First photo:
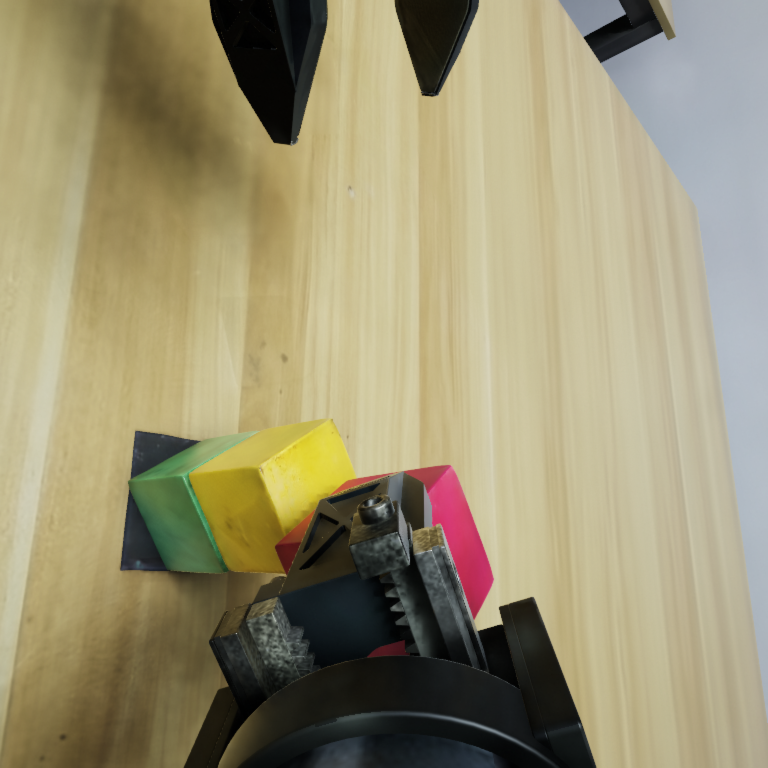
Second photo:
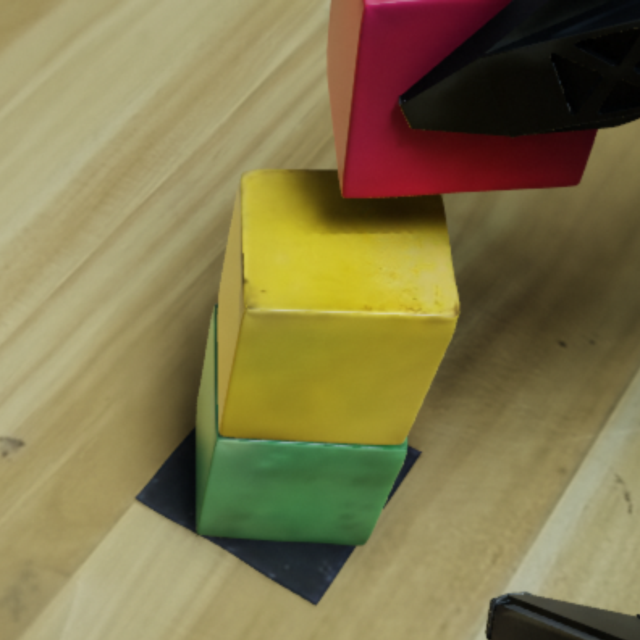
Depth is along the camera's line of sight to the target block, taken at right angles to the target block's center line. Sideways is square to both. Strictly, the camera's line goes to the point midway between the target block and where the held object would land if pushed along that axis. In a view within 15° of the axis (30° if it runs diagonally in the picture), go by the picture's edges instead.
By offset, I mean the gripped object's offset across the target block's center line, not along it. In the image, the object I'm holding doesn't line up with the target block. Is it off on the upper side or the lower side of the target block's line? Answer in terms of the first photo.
lower
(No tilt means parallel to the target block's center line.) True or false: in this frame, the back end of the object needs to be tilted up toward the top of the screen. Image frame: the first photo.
False
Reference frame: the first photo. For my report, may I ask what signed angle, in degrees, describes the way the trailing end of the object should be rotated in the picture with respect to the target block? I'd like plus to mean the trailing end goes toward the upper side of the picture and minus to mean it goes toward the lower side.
-3.0°
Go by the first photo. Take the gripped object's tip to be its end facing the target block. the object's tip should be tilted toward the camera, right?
no
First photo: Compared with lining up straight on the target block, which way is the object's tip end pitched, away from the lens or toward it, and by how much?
Toward the lens, 6.0°
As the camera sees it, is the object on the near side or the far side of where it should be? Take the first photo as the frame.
the near side
